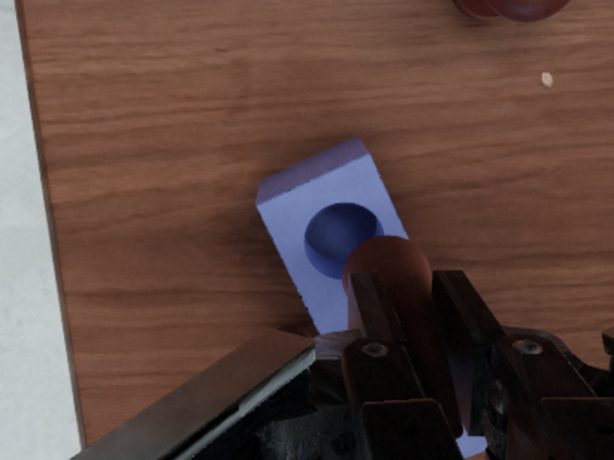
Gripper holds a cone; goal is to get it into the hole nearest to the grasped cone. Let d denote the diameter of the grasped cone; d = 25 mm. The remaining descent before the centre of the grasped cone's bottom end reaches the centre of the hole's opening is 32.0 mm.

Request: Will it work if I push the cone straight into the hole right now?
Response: No. Move the cone 8.3 mm to the left and 3.6 mm toward the viewer. Then push it straight in.
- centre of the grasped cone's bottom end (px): [385, 277]
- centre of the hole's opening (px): [344, 241]
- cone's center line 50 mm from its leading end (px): [423, 362]
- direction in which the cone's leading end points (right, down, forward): [0.01, -0.24, 0.97]
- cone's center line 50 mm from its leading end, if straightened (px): [419, 359]
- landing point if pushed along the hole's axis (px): [371, 243]
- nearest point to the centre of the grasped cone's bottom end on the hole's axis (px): [353, 275]
